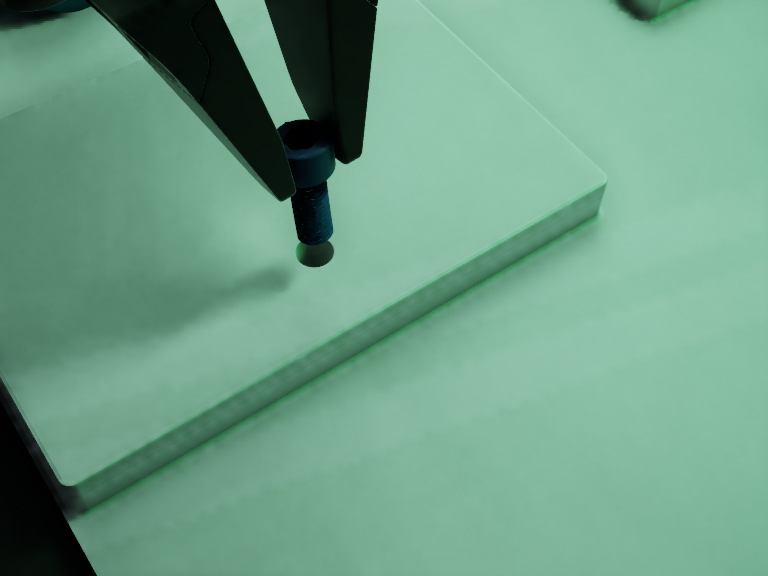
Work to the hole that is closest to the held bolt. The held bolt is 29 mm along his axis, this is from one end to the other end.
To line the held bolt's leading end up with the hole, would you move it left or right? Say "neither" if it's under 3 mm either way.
neither
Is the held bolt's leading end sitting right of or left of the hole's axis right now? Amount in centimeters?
0.0 cm
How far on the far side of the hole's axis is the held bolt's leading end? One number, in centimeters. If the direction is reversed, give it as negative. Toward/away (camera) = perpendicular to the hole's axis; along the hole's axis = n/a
-0.4
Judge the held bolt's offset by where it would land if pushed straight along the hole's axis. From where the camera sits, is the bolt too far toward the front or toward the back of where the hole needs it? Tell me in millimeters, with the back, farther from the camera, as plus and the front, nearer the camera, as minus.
-4 mm
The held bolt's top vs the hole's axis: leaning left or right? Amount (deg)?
left, 4°
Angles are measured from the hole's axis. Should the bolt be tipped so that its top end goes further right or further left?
right
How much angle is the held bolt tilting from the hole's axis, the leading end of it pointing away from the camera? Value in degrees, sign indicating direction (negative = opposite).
-6
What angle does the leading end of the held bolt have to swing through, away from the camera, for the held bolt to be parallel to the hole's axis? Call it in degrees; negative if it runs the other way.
6
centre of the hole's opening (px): [314, 251]
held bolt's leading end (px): [315, 233]
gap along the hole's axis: 1.2 cm
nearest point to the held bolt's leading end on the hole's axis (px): [312, 219]
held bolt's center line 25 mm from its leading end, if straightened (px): [311, 158]
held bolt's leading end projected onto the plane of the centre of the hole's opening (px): [317, 265]
